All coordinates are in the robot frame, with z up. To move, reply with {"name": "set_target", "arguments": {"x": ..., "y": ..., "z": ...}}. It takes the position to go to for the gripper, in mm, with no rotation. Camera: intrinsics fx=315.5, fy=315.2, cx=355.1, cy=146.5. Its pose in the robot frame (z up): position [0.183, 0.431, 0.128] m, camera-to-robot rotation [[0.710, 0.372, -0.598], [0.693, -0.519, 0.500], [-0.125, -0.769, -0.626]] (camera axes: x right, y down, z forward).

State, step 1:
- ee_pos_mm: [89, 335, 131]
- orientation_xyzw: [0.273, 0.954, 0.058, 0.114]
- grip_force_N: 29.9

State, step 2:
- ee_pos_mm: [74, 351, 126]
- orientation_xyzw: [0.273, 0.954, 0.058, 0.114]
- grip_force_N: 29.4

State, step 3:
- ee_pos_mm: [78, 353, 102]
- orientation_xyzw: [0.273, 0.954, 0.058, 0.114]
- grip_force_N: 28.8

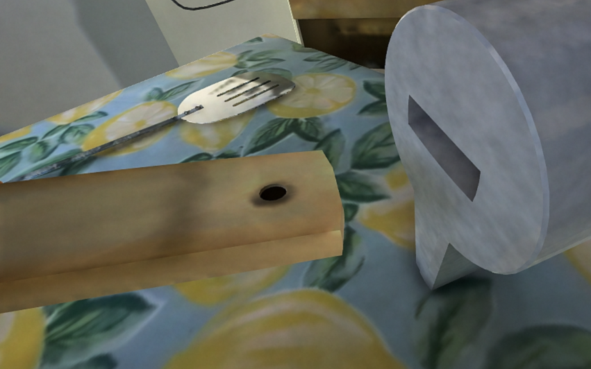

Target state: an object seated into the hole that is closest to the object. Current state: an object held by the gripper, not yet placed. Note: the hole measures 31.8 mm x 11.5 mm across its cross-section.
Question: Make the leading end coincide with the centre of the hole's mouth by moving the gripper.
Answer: {"name": "set_target", "arguments": {"x": 82, "y": 382, "z": 97}}
